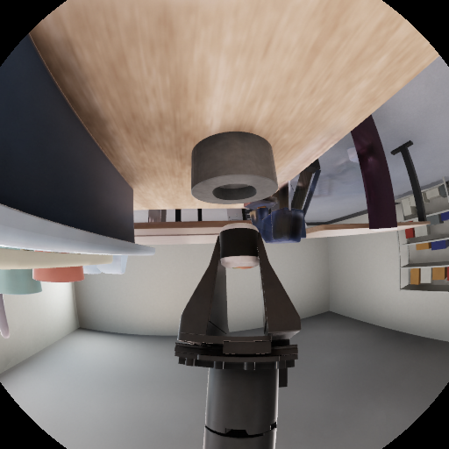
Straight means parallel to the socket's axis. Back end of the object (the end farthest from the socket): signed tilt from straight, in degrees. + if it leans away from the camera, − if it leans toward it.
-10.3°
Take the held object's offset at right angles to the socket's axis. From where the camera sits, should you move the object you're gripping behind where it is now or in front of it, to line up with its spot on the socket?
In front
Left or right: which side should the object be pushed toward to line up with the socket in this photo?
left
